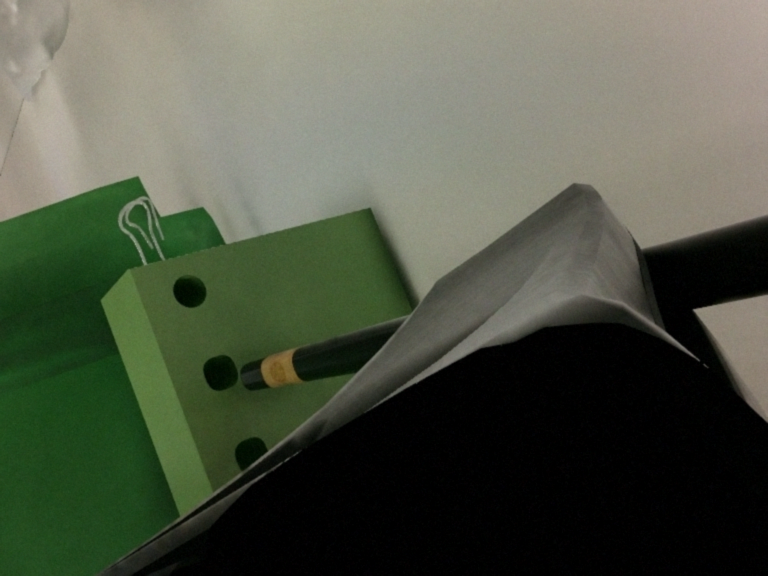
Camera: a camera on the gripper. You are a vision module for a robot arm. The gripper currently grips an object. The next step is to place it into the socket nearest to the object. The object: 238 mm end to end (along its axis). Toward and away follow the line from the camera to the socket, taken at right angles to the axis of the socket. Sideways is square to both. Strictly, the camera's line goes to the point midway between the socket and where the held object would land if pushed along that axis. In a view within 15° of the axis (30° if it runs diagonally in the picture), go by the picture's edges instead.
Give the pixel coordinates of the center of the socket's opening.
(220, 372)
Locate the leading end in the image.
(253, 375)
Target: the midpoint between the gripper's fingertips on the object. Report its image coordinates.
(544, 305)
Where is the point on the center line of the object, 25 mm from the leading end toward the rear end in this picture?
(288, 367)
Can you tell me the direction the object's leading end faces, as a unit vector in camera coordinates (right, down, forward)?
[-0.44, 0.17, 0.88]
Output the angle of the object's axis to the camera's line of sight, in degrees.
17.3
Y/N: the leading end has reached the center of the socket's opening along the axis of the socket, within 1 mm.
no
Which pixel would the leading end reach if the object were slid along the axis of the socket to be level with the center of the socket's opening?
(240, 382)
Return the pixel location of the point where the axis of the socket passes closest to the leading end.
(234, 365)
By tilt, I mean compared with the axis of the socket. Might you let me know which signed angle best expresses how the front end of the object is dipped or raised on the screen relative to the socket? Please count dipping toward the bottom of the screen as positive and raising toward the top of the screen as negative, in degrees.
-3.4°
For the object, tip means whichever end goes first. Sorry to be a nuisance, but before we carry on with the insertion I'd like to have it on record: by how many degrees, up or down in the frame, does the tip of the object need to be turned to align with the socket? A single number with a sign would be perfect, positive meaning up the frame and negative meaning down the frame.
-3.4°
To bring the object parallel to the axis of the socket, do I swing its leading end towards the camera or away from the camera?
towards
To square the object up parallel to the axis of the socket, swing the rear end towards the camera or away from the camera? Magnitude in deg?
8.1° away
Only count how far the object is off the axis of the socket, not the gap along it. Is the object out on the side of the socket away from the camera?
Yes
